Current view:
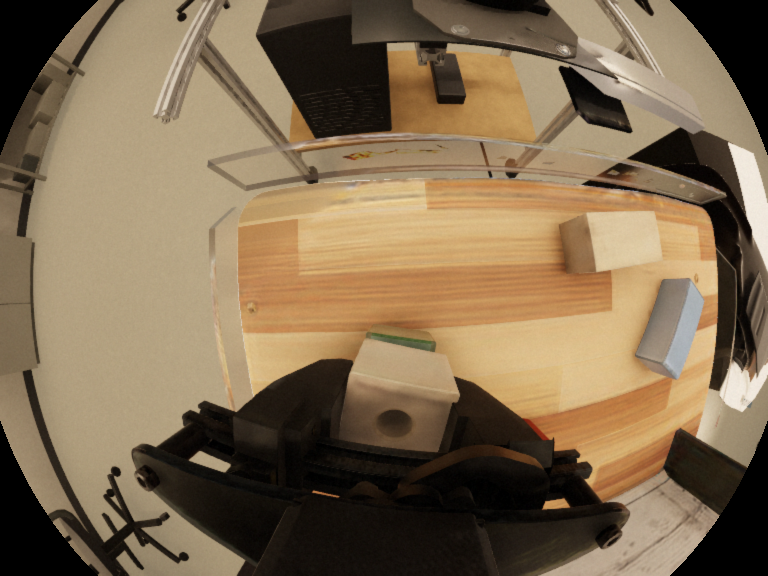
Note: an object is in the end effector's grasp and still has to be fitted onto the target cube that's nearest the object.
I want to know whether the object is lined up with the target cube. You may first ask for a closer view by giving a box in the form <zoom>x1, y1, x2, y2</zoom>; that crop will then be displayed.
<zoom>320, 290, 500, 470</zoom>
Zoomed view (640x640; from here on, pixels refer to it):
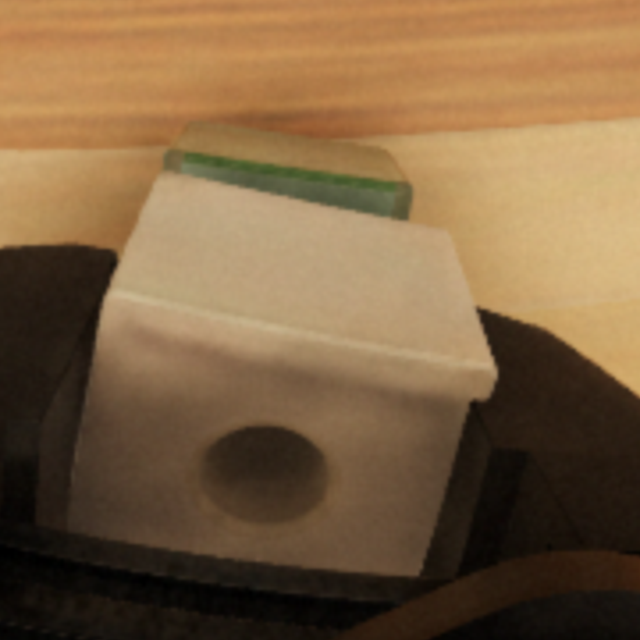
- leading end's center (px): x=274, y=322
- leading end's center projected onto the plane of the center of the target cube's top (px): x=275, y=290
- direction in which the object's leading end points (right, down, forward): [0.08, -0.16, 0.98]
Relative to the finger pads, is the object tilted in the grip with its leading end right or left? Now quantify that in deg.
0 deg
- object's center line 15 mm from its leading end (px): x=268, y=398
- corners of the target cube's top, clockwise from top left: x=165, y=148, x=416, y=184, x=371, y=418, x=132, y=384
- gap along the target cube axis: 11.5 mm
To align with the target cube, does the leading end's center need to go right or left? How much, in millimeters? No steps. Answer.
0.5 mm left
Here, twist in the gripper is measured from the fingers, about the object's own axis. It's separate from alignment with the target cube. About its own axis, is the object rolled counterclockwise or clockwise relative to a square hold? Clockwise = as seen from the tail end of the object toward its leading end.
clockwise
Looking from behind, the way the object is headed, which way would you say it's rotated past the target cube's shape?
Clockwise.
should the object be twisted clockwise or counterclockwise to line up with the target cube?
counterclockwise
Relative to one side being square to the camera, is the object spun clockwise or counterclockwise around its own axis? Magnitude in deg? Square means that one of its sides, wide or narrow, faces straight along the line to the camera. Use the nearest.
9 deg clockwise
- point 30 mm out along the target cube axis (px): x=268, y=389
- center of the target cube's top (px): x=271, y=289
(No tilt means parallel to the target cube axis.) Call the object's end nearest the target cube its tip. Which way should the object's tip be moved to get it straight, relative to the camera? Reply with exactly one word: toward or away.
away
